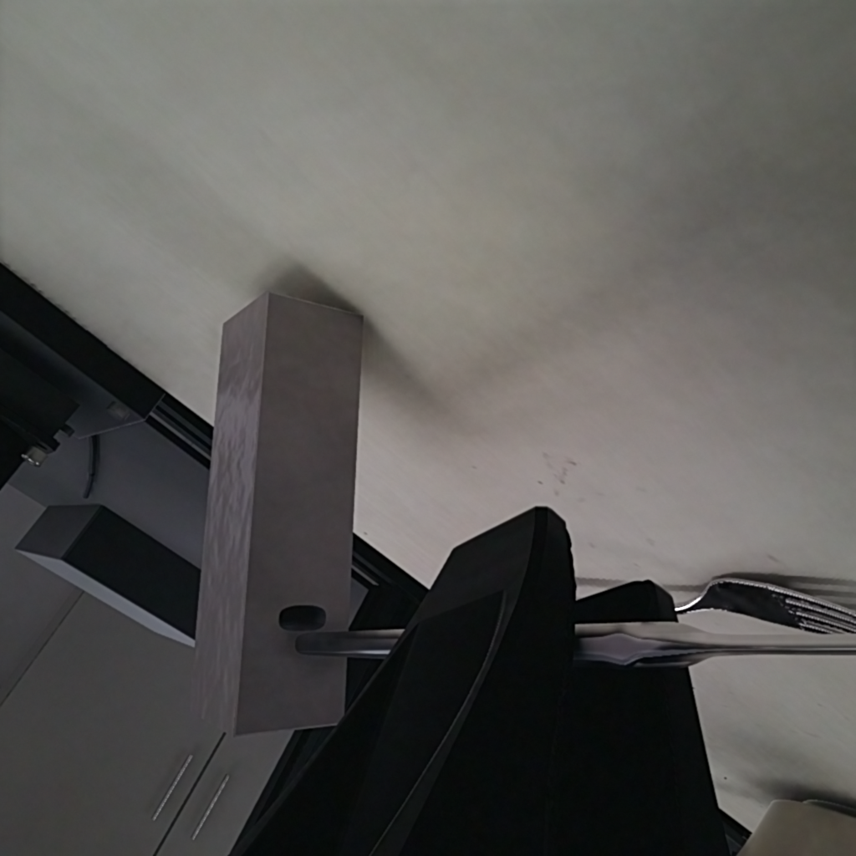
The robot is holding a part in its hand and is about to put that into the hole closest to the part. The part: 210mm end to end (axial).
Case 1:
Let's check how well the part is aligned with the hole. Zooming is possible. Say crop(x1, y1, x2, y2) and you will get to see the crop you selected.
crop(240, 540, 410, 710)
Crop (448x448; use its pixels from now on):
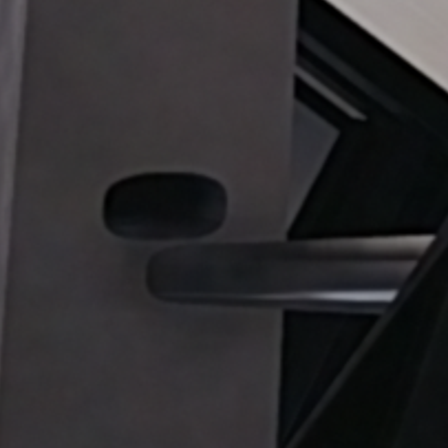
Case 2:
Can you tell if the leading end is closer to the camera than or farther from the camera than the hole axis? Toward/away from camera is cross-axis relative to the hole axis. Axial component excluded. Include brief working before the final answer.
Leading end at (191, 273), hole at (166, 206)
Gap along the axis ≈ 4.0 mm
Pushed straight in, it lands at (171, 268)
Its miss has a component of 19.5 px farther from the camera
Scale that way ≈ 9.94 px/mm
Offset = 19.5 / 9.94 = 2.0 mm
=> farther
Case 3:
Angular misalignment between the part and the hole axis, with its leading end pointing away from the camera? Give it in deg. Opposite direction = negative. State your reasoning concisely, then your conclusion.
If it were straight, the part would be seen about 27° from end-on
It's seen about 19° from end-on
Its tail end leans 27 - 19 = 8° closer to the camera, so its leading end points farther from the camera
=> 8
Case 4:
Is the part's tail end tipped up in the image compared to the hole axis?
yes
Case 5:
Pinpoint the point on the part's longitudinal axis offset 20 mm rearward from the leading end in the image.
(274, 272)
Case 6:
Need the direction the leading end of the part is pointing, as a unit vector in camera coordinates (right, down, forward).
[-0.47, 0.26, 0.84]
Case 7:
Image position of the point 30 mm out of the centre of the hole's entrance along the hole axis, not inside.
(333, 235)
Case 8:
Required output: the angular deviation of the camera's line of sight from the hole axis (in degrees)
26
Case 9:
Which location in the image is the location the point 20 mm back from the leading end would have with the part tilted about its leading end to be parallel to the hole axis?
(302, 299)
